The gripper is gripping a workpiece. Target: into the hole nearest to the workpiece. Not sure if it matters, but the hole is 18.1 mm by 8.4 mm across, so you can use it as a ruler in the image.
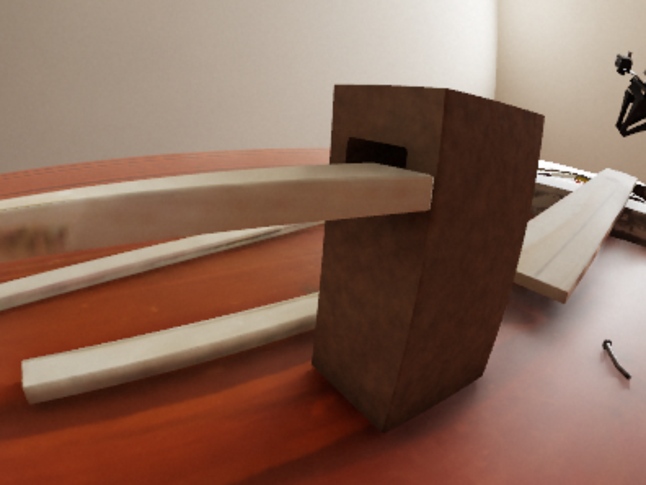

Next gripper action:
Tilt the workpiece's rear end 3 degrees to the near side, pivoting on its leading end. Turn it 2 degrees clockwise, as seen from its rear end. Shift the workpiece 4.7 mm toward the top of the picture and 8.1 mm to the far side. Then push it straight in.
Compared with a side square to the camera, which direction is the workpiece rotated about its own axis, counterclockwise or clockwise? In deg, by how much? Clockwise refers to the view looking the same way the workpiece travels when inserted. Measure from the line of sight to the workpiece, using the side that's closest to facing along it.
clockwise, 12 degrees
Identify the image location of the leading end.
(402, 184)
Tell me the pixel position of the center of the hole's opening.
(373, 161)
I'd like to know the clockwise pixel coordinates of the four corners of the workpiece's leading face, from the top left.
(376, 162), (435, 175), (431, 211), (374, 193)
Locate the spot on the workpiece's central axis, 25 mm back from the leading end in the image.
(283, 190)
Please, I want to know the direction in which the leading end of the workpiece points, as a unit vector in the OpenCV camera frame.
[0.91, -0.13, 0.40]
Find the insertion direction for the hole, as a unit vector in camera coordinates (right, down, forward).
[0.88, -0.15, 0.45]
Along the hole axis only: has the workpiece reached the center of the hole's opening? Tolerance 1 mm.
yes
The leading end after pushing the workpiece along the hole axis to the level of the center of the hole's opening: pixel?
(403, 184)
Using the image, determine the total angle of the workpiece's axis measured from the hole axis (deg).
4 degrees
